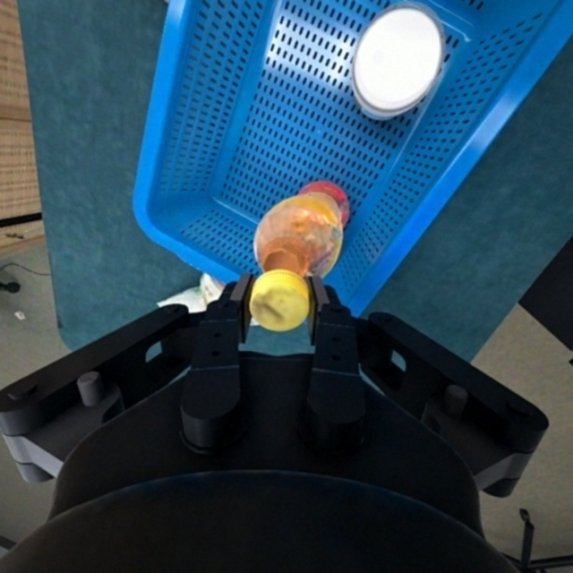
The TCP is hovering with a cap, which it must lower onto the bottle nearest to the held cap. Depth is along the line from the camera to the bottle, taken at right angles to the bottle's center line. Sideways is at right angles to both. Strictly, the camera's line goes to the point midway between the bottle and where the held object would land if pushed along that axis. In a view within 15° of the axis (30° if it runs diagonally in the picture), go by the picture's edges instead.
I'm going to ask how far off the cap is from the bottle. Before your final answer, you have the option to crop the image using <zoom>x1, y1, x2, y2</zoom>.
<zoom>230, 230, 350, 350</zoom>
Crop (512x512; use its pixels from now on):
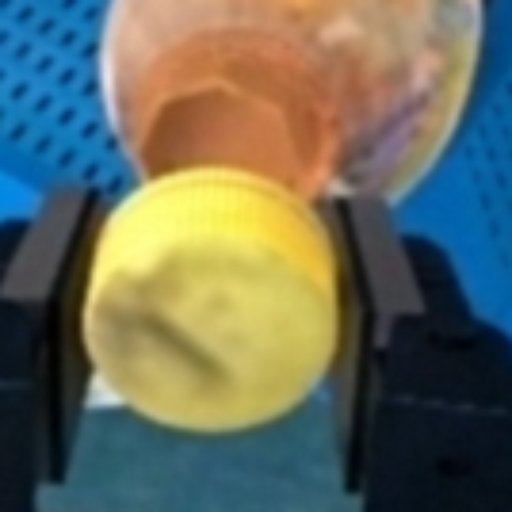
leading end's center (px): (214, 273)
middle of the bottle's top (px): (214, 162)
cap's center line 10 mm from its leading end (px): (213, 319)
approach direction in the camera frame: [0.21, -0.41, 0.89]
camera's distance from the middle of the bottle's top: 16.9 cm
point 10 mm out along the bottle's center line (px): (197, 188)
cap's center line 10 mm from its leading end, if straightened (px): (195, 310)
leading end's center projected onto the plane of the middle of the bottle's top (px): (249, 207)

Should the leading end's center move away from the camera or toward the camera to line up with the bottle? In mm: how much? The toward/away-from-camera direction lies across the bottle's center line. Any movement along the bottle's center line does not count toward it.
toward, 3.4 mm

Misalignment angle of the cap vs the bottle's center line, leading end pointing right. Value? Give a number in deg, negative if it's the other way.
-14

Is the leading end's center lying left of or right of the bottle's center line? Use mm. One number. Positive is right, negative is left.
7.5

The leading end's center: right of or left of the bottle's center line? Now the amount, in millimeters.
right, 7.5 mm
